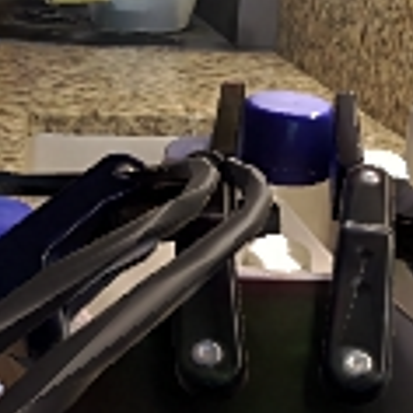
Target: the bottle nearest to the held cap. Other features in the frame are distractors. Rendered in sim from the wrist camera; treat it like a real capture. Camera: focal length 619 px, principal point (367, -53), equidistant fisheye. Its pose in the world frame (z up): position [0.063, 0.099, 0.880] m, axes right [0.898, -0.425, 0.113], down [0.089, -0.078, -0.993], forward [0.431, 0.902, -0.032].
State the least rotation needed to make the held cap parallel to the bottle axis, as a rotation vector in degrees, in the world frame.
[2, -1, 0]

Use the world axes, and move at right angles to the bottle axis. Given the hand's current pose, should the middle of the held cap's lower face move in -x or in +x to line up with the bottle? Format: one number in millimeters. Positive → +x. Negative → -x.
+4.0

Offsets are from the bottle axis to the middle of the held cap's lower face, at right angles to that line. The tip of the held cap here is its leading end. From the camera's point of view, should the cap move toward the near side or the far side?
Toward the far side.

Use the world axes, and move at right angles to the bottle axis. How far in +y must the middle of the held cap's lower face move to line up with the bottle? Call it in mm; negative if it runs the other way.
+10.7

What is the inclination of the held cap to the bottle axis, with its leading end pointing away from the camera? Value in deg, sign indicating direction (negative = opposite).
-2

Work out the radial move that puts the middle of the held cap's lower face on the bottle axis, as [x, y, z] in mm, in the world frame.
[4.0, 10.7, 0.0]

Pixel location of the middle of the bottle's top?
(277, 252)

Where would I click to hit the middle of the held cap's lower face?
(283, 169)

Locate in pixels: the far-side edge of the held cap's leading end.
(285, 153)

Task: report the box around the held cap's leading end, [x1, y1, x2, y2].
[235, 152, 331, 188]

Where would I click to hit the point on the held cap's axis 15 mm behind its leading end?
(288, 123)

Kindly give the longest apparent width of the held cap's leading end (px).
97

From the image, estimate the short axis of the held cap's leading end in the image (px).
34

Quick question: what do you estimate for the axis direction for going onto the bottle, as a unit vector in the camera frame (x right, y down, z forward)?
[-0.11, 0.99, 0.03]

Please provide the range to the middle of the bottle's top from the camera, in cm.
22.0 cm

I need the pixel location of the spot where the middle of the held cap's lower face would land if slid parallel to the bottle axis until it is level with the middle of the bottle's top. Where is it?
(275, 269)
